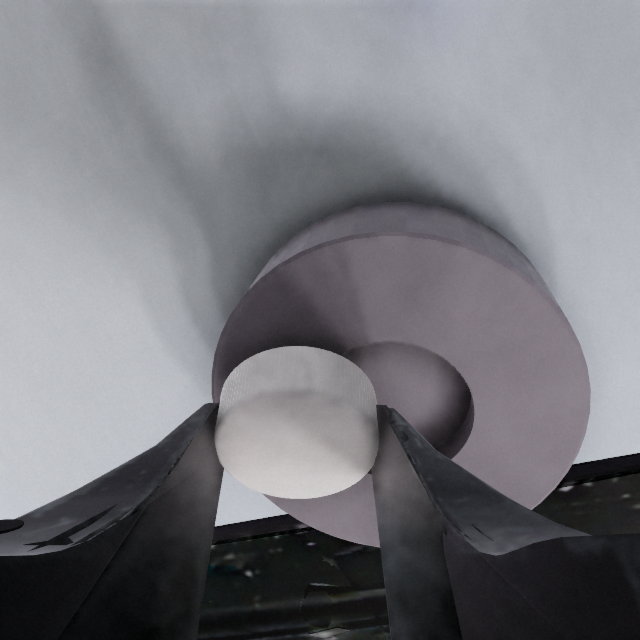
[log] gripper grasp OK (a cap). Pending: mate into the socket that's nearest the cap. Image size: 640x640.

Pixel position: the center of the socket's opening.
(390, 413)
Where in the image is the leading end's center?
(298, 405)
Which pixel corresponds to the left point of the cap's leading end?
(220, 399)
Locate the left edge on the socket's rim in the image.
(311, 397)
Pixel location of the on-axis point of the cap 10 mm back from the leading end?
(297, 433)
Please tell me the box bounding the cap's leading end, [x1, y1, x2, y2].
[221, 345, 376, 456]
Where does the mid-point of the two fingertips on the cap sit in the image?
(297, 403)
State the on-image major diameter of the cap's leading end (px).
156
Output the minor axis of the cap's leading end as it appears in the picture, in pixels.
110
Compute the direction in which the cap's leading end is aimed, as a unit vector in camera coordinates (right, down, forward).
[0.00, -0.60, 0.80]
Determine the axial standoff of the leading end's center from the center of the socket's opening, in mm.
8.1
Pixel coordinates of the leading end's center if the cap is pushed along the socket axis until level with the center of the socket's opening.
(303, 389)
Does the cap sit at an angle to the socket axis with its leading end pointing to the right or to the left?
left
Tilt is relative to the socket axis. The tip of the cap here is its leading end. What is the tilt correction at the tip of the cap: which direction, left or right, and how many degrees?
Right, 10°
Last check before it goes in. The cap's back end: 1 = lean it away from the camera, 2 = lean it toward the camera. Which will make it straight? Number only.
2
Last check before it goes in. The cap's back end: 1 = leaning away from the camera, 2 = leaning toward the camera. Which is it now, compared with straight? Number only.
1
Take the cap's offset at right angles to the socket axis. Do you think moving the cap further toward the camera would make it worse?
Yes
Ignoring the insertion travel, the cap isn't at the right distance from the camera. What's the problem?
It's too close to the camera.
